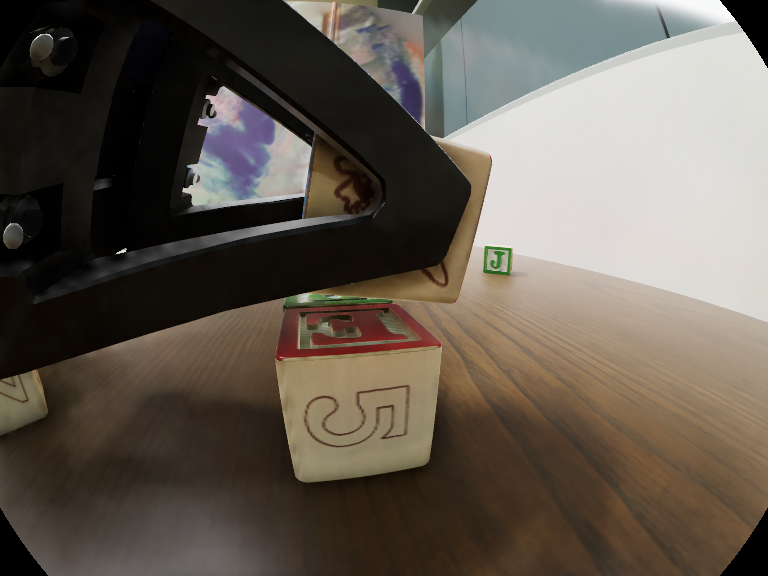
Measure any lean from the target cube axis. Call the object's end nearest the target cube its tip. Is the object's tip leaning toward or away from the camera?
It's leaning away from the camera.
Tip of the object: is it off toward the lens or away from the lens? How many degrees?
Away from the lens, 10°
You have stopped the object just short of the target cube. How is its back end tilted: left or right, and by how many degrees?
Right, 9°
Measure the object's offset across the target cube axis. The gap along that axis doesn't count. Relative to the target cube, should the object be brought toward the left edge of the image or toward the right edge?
It should be brought toward the left edge.
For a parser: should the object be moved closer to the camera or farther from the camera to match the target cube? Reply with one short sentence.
It should be moved closer to the camera.
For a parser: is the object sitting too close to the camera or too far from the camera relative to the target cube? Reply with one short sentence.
It is too far from the camera.
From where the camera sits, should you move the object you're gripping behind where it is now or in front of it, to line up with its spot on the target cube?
In front
